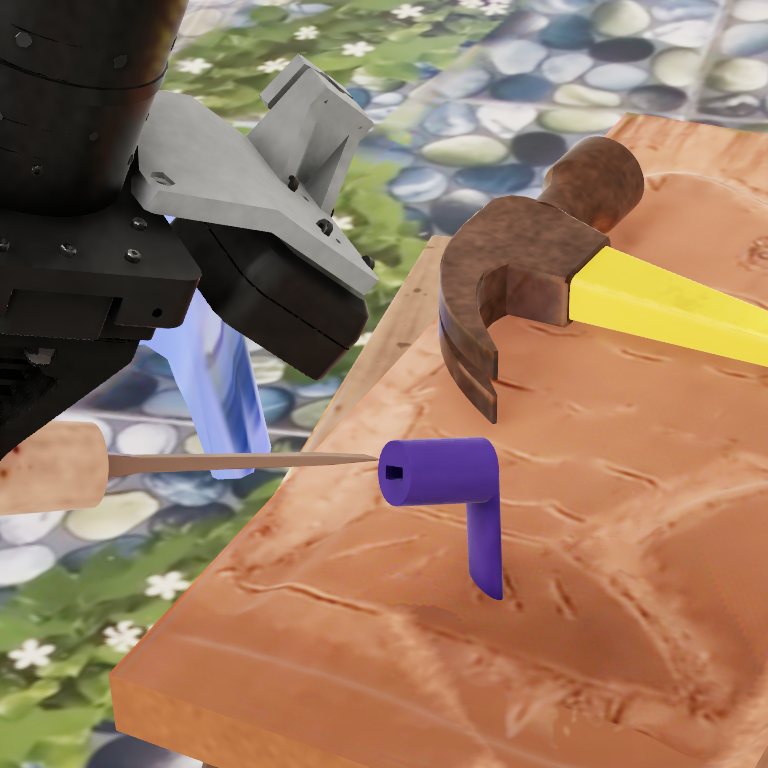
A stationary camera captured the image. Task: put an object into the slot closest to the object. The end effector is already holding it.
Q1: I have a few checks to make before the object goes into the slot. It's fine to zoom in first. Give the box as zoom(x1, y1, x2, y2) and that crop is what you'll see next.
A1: zoom(240, 360, 420, 540)
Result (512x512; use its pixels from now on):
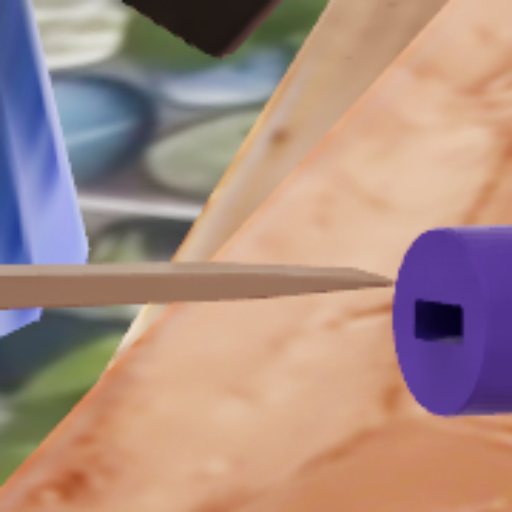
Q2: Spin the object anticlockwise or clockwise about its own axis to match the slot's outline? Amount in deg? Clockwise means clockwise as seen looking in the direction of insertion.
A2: 4° anticlockwise
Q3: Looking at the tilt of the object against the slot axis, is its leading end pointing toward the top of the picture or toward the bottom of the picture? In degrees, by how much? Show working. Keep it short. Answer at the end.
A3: Leading end at [373, 277]
30 mm back along its center line: [92, 284]
If it were straight, that would be at [91, 287]
The difference has a component of 3.1 px toward the top of the picture
At about 10.82 px/mm, that's 3.1 / 10.82 = 0.3 mm
Its tail end leans asin(0.3 / 30) = 1° that way, so its leading end points toward the bottom of the picture
Answer: 1° down
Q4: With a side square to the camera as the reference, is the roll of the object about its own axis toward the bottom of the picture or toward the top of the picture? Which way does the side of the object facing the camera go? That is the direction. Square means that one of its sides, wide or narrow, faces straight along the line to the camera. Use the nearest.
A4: Down
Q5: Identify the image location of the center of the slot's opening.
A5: [438, 322]
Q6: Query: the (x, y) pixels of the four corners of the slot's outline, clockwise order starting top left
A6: [414, 298], [463, 306], [462, 346], [414, 338]
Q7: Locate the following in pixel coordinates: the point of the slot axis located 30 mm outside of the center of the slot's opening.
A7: [158, 333]
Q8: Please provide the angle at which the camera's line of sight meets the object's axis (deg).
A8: 60
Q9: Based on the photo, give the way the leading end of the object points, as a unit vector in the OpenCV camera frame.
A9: [0.87, -0.01, 0.50]
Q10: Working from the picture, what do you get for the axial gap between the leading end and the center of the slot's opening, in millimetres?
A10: 7.1
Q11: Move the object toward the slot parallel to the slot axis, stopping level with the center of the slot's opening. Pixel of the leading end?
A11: [439, 274]
